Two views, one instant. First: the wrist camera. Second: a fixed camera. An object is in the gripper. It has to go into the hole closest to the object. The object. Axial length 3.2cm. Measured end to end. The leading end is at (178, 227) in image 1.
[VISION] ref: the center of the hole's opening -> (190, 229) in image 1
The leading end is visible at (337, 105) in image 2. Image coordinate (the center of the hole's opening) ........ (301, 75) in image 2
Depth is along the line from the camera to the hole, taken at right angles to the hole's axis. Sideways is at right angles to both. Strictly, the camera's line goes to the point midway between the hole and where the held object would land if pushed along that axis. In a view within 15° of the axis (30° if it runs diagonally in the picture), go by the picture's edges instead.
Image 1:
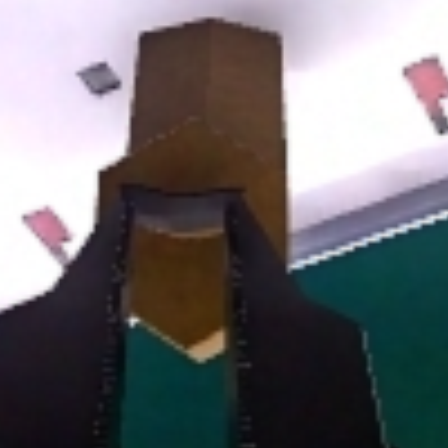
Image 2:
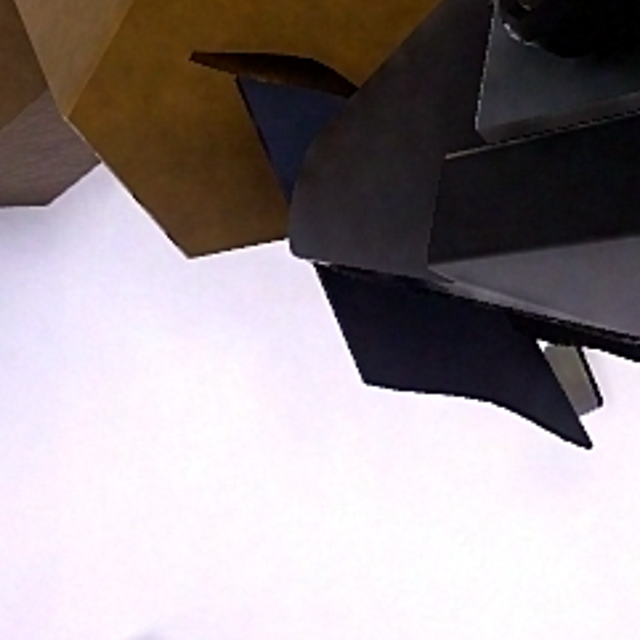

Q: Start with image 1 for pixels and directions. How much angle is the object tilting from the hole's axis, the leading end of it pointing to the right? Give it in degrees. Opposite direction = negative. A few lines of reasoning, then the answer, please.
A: Leading end at (178, 227)
30 mm back along its center line: (182, 192)
If it were straight, that would be at (157, 188)
The difference has a component of 25.1 px to the right
At about 8.18 px/mm, that's 25.1 / 8.18 = 3.1 mm
Its rear end leans asin(3.1 / 30) = 6° that way, so its leading end points to the left
Answer: -6
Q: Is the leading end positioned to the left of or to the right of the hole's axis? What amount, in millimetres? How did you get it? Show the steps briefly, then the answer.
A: Leading end at (178, 227), hole at (190, 229)
Gap along the axis ≈ 3.2 mm
Pushed straight in, it lands at (180, 231)
Its miss has a component of 10.4 px to the left
Scale that way ≈ 6.78 px/mm
Offset = 10.4 / 6.78 = 1.5 mm
Answer: 1.5 mm left
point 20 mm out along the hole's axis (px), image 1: (179, 205)
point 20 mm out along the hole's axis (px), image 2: (407, 257)
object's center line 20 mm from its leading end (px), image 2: (423, 282)
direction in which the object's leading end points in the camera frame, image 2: [-0.20, -0.47, 0.86]
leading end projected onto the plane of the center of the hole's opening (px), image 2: (321, 78)
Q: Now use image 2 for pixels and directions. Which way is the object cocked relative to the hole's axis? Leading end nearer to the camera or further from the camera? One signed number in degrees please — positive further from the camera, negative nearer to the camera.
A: 5
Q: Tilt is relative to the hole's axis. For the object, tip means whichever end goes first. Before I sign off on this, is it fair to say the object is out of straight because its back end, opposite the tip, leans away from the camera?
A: No
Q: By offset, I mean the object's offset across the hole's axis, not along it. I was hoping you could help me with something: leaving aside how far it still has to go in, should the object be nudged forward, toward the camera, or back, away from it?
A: forward
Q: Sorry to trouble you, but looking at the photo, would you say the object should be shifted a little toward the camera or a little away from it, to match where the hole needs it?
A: toward
